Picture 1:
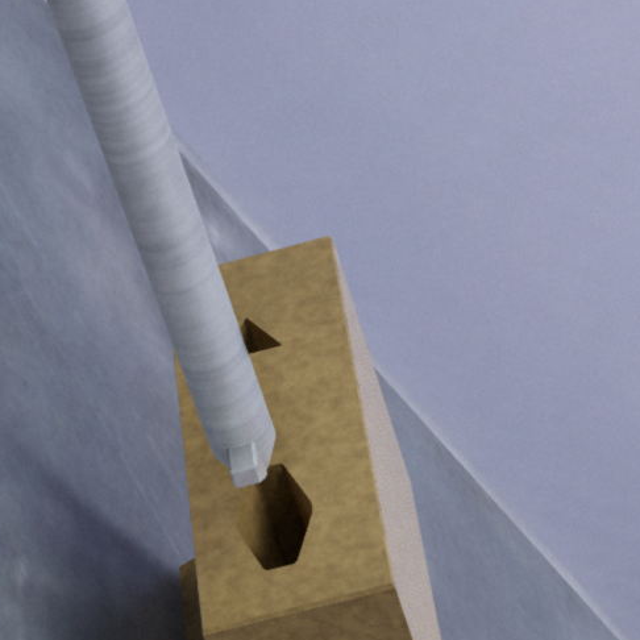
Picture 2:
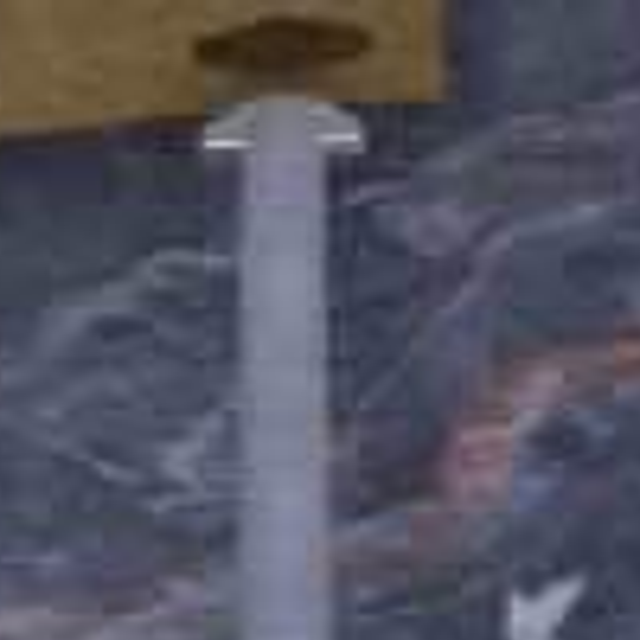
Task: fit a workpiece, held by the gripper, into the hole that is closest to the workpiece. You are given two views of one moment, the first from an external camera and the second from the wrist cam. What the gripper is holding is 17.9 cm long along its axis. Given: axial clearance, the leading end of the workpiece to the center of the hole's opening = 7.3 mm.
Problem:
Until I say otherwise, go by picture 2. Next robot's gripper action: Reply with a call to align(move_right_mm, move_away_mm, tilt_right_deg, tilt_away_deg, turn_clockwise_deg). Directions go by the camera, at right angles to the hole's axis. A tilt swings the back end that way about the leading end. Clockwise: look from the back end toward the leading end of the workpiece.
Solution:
align(0.1, -0.4, 1, 0, 0)
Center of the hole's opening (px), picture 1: (273, 515)
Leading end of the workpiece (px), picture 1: (253, 468)
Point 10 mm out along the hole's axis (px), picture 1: (249, 450)
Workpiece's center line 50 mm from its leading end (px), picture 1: (121, 97)
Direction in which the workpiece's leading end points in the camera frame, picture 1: [0.27, 0.76, 0.58]
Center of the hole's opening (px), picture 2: (283, 46)
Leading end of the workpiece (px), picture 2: (282, 101)
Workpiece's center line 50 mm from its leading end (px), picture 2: (284, 541)
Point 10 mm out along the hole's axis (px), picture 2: (284, 119)
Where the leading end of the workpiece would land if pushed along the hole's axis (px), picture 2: (281, 49)
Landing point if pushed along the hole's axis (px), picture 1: (270, 515)
